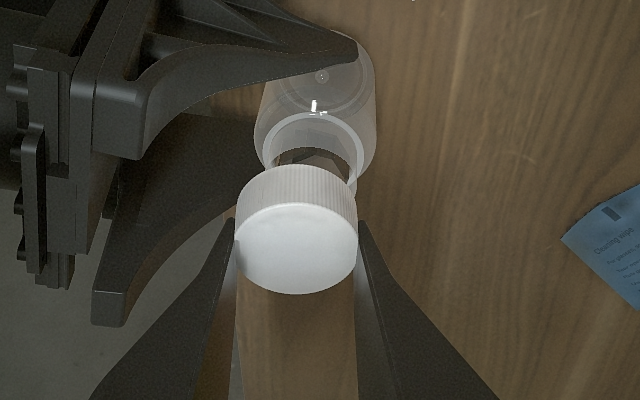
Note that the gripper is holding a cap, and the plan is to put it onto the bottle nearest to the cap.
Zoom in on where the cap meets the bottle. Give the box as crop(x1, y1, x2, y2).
crop(180, 60, 420, 300)
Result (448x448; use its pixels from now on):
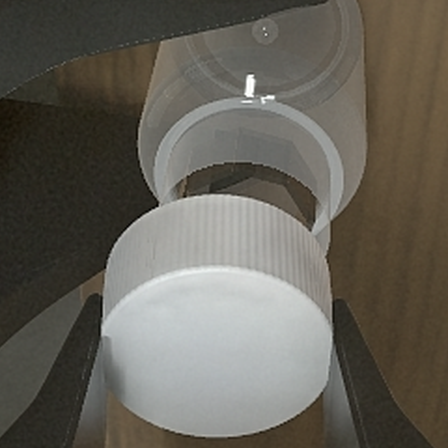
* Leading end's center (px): [217, 283]
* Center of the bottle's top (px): [243, 226]
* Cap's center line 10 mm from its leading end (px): [217, 324]
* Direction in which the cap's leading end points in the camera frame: [-0.02, -0.64, 0.77]
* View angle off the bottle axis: 38°
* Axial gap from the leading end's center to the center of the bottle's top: 22.6 mm
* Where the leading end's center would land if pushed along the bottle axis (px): [227, 201]

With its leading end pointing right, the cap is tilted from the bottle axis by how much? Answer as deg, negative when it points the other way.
-4

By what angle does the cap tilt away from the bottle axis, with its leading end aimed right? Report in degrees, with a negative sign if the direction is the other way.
-4

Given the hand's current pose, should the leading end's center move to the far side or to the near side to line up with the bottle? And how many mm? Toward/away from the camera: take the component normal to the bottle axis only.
5.1 mm to the far side

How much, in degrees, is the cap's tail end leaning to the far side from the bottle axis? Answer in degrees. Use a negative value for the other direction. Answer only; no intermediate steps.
0
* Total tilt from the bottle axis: 4°
